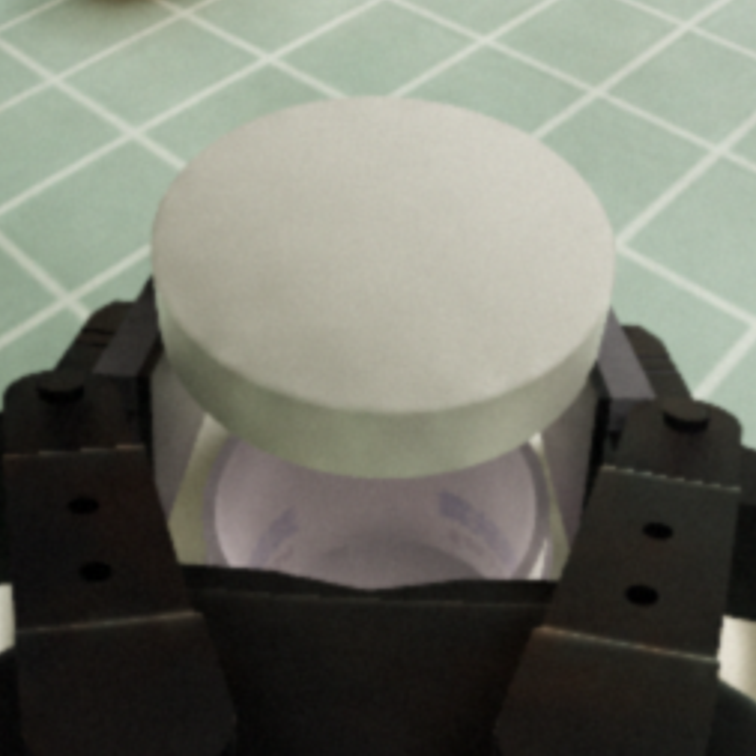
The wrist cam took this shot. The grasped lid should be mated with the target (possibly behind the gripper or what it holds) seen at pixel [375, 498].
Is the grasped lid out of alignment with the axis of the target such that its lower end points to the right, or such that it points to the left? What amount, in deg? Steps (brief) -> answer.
Lower end at (381, 300)
10 mm back along its center line: (384, 237)
If it were straight, that would be at (379, 237)
The difference has a component of 5.1 px to the right
At about 8.83 px/mm, that's 5.1 / 8.83 = 0.6 mm
Its tail end leans asin(0.6 / 10) = 3° that way, so its lower end points to the left
So: 3° left
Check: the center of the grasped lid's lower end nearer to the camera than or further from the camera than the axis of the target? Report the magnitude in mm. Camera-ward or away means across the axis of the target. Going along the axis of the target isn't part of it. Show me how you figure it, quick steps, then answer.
Lower end at (381, 300), target at (375, 498)
Gap along the axis ≈ 26.0 mm
Pushed straight on, it lands at (385, 436)
Its miss has a component of 61.6 px further from the camera
Scale that way ≈ 5.98 px/mm
Offset = 61.6 / 5.98 = 10.3 mm
So: 10.3 mm further
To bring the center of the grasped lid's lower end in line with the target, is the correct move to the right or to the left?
Left
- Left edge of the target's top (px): (200, 502)
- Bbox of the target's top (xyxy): [202, 369, 549, 651]
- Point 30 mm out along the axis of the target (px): (367, 340)
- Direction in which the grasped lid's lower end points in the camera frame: [-0.05, 0.77, 0.63]
